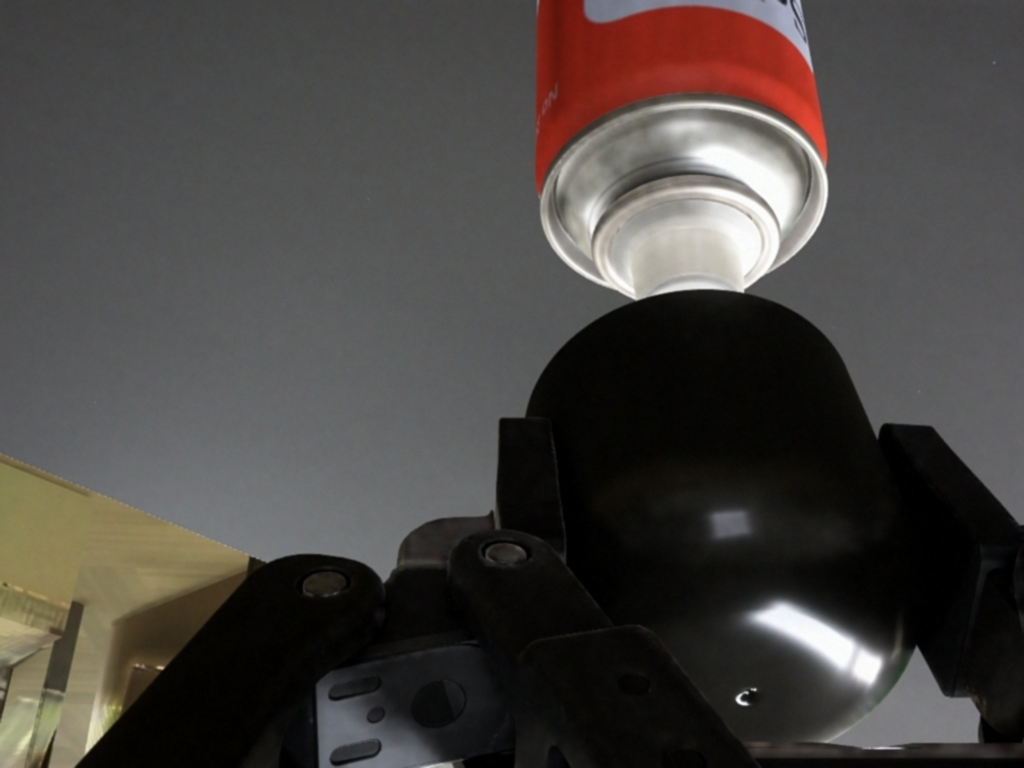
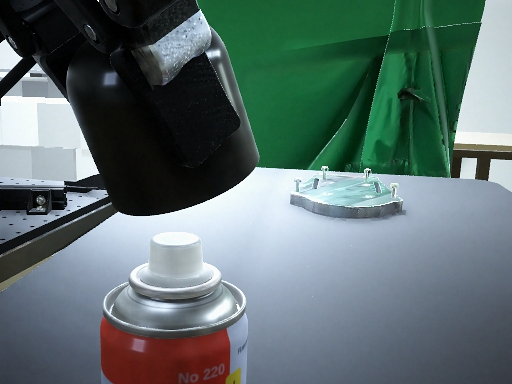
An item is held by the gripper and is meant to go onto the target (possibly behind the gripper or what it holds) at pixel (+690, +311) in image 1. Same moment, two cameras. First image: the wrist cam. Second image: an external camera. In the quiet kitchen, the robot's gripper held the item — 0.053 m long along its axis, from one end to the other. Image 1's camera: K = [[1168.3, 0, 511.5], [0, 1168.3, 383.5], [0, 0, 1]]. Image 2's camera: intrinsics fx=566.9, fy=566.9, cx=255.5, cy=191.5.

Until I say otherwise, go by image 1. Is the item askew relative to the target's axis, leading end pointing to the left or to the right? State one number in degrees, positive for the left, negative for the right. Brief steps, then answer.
Leading end at (688,431)
50 mm back along its center line: (744,676)
If it were straight, that would be at (712,749)
The difference has a component of 36.9 px to the right
At about 7.91 px/mm, that's 36.9 / 7.91 = 4.7 mm
Its back end leans asin(4.7 / 50) = 5° that way, so its leading end points to the left
Answer: 5
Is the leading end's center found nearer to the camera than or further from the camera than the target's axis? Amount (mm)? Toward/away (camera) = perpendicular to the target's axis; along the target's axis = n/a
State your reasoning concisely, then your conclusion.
Image 1: leading end at (688,431), target at (690,311)
Image 2: leading end at (185,176), target at (176,238)
Let g be the gap along the axis, d the offset away from image 1's camera, and s the offset to the right in image 1
s ≈ -1.9 mm
In image 1 it looks 18.8 mm out along the axis: 0.8 g + 0.6 d = 18.8
In image 2 it looks 3.2 mm across the axis (right is positive): 0.74 d - 0.68 s = 3.2
Solving: g = 21.6 mm, d = 2.6 mm
Answer: 2.6 mm further
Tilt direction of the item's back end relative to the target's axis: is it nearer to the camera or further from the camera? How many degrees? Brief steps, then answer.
If it were straight, the item would be seen about 59° from end-on
It's seen about 38° from end-on
Its back end leans 59 - 38 = 21° nearer to the camera, so its leading end points further from the camera
Answer: 21 degrees nearer
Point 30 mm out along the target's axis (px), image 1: (703,468)
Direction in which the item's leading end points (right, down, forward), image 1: [-0.01, -0.57, 0.82]
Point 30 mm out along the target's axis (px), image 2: (176,152)
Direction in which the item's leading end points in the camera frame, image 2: [0.27, 0.87, 0.41]
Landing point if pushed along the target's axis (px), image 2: (185,237)
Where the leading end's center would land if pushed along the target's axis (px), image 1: (679,321)
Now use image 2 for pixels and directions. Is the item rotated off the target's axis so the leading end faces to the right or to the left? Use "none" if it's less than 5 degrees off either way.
Right
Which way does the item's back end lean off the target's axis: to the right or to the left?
Left
